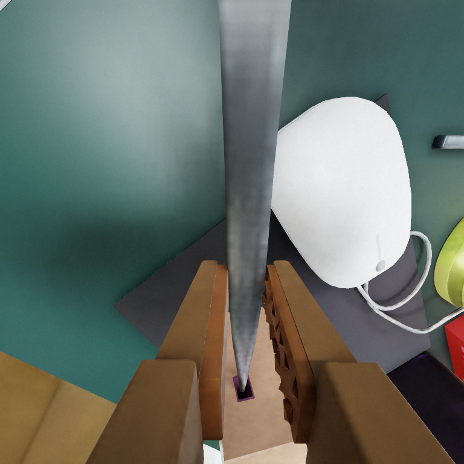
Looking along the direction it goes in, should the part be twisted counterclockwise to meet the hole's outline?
Yes.
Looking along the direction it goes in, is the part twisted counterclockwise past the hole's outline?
No.
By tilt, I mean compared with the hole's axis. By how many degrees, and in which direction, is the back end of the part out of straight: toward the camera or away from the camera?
10°, toward the camera
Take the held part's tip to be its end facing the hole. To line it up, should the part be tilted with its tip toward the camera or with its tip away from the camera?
Tilt it 10° with its tip toward the camera.
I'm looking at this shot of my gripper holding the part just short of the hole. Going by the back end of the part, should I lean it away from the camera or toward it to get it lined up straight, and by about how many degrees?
Away from the camera, 10°
